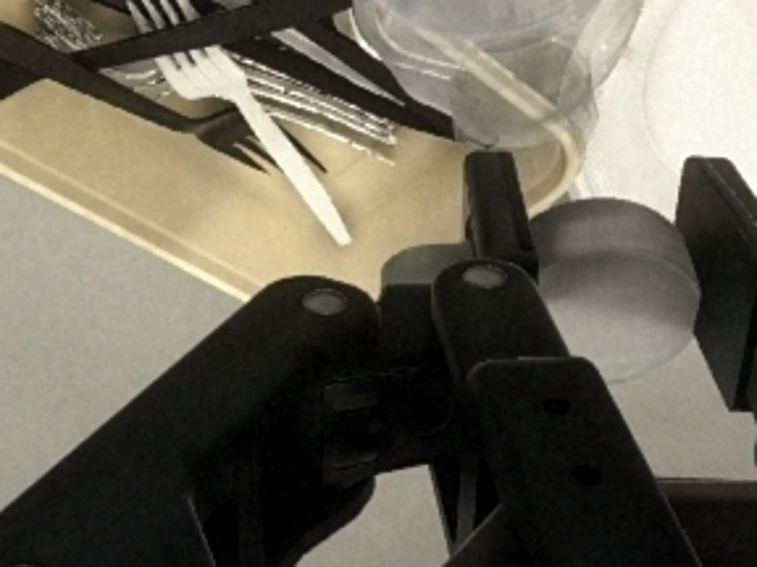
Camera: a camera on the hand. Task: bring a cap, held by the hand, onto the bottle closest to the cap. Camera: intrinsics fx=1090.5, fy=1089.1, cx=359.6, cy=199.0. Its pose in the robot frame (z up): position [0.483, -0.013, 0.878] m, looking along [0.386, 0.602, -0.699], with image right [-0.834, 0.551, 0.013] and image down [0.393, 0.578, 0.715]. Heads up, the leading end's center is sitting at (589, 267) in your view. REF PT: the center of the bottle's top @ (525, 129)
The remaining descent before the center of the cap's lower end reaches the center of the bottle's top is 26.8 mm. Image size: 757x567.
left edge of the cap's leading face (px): (494, 284)
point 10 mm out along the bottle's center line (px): (533, 170)

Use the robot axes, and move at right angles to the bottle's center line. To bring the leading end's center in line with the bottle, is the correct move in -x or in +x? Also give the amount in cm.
0.34 cm +x

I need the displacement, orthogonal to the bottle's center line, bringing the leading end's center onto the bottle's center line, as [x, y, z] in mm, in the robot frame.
[3.4, -7.9, 0.0]

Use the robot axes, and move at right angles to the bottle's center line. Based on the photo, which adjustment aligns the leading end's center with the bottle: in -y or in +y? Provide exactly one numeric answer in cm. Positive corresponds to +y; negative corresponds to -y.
-0.79
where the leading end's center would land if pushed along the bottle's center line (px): (564, 149)

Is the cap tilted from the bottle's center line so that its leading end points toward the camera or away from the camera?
away

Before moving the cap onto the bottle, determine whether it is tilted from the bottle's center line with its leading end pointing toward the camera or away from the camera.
away

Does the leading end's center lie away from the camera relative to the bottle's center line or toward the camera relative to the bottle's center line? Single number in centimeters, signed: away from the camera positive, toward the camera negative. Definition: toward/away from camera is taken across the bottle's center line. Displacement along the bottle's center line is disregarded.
0.64

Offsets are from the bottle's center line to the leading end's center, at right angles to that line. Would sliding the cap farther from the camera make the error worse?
Yes

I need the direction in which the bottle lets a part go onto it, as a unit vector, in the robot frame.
[0.00, 0.00, -1.00]
